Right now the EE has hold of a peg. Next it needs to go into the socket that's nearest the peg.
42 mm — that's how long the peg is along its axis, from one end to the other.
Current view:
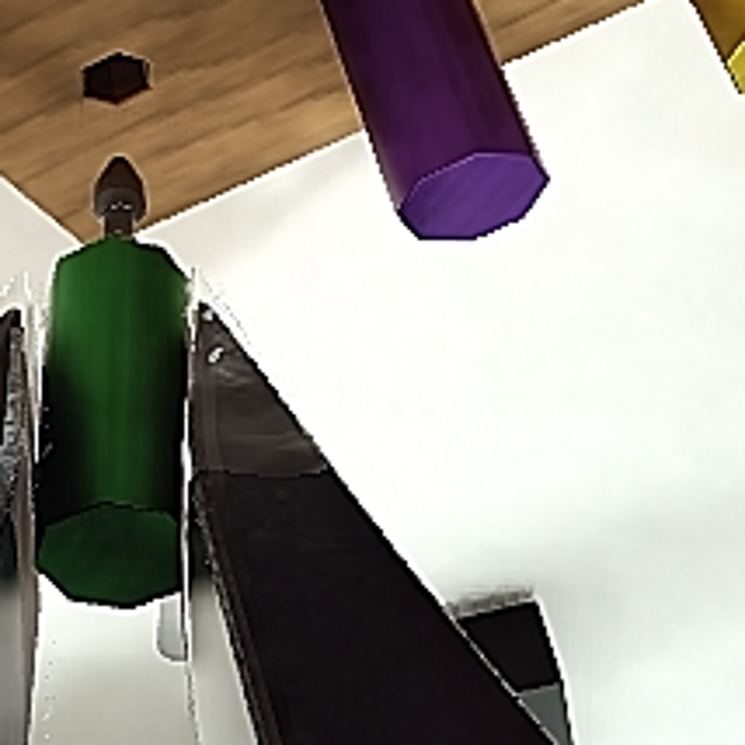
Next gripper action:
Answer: Swing the peg's rear end 6.3° right and 14.0° farther from the camera, pivoting on its leading end. Shift the peg 1 mm right and 4 mm closer to the camera. Then guide it straight in.
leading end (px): [119, 162]
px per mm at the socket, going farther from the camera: 7.2
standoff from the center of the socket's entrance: 6 mm
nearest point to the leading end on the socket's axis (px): [126, 134]
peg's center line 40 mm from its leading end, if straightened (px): [194, 599]
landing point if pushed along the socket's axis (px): [110, 109]
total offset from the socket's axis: 4 mm
